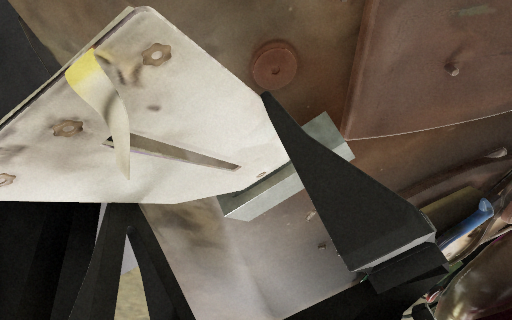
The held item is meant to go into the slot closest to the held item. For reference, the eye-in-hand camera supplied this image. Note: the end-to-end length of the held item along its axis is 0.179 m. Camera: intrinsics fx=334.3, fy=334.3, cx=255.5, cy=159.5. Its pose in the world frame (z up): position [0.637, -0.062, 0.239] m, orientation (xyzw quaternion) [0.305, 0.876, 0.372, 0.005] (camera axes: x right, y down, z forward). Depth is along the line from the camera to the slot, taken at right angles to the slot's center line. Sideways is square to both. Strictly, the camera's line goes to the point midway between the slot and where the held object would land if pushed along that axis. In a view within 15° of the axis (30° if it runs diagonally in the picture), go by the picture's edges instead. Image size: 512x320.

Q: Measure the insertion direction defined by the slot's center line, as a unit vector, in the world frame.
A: [0.00, 0.93, -0.38]
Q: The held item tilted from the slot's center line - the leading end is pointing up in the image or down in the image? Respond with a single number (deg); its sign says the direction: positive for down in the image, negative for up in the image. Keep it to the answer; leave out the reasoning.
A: -6
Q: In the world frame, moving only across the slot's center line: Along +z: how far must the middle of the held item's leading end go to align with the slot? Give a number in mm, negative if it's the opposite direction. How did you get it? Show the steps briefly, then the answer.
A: Move down in the image ≈ 0.4 mm, along [0.85, 0.20, 0.49]
Move farther from the camera ≈ -0.5 mm, along [0.53, -0.32, -0.79]
z: 0.4 × 0.49 + -0.5 × -0.79 = 0.6 mm
Answer: 0.6
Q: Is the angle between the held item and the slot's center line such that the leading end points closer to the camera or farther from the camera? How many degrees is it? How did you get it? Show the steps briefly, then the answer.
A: Leading end at x=266, y=174
50 mm back along its center line: x=236, y=168
If it were straight, that would be at x=231, y=155
The difference has a component of 9.8 px closer to the camera
At about 1.54 px/mm, that's 9.8 / 1.54 = 6.4 mm
Its rear end leans asin(6.4 / 50) = 7° that way, so its leading end points farther from the camera
Answer: 7° farther
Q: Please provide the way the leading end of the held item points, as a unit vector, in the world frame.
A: [-0.02, 0.85, -0.52]
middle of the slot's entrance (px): x=268, y=175
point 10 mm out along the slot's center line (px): x=262, y=172
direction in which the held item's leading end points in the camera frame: [0.36, 0.10, 0.93]
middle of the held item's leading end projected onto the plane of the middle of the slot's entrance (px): x=267, y=174
